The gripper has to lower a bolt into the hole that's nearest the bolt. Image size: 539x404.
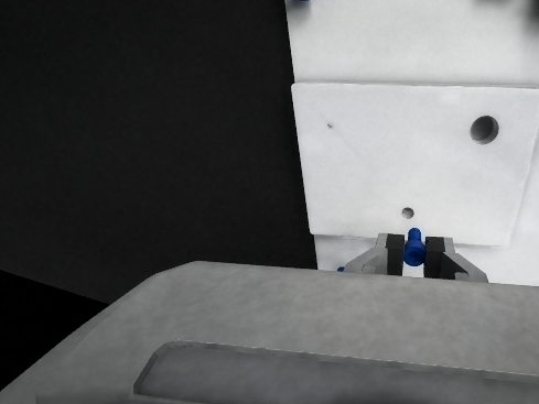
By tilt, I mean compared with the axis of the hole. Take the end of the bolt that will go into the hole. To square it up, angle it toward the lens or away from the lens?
Toward the lens
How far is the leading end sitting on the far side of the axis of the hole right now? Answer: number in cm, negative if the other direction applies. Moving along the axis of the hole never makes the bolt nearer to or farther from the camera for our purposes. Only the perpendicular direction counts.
-0.04
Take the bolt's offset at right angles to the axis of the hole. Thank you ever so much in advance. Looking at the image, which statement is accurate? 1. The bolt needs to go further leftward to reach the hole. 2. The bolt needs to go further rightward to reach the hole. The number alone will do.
1
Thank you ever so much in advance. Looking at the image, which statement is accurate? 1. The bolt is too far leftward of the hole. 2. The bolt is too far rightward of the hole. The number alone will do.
2
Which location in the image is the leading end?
(414, 233)
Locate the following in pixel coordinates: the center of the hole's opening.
(407, 213)
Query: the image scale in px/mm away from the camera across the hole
1.3
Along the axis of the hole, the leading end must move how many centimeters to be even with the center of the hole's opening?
2.96 cm
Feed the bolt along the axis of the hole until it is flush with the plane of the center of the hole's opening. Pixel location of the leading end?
(415, 213)
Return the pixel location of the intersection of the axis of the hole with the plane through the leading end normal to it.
(405, 233)
